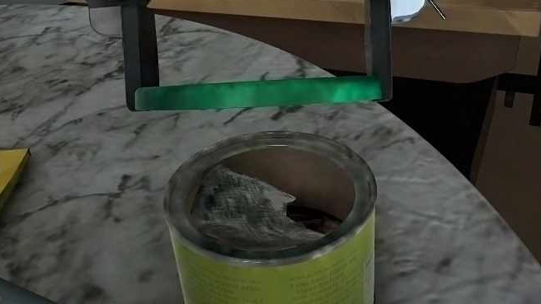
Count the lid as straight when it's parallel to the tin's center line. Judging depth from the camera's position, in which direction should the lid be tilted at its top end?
Toward the camera's position
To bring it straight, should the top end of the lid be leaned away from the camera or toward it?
Lean it 27.3 degrees toward the camera.
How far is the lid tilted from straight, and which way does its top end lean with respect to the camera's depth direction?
27.3 degrees, top end away from the camera
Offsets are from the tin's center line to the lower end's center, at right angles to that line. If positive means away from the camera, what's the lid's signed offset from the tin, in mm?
-3.9 mm
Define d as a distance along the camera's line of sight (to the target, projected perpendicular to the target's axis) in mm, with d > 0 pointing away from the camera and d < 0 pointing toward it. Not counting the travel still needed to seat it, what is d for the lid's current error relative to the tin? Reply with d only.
-3.9
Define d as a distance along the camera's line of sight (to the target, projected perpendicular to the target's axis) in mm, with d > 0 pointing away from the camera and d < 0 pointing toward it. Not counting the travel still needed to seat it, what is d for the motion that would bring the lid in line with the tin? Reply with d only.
3.9
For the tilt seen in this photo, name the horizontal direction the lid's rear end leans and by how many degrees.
Right, 3.1°
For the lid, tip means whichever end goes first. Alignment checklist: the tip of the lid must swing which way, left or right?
right
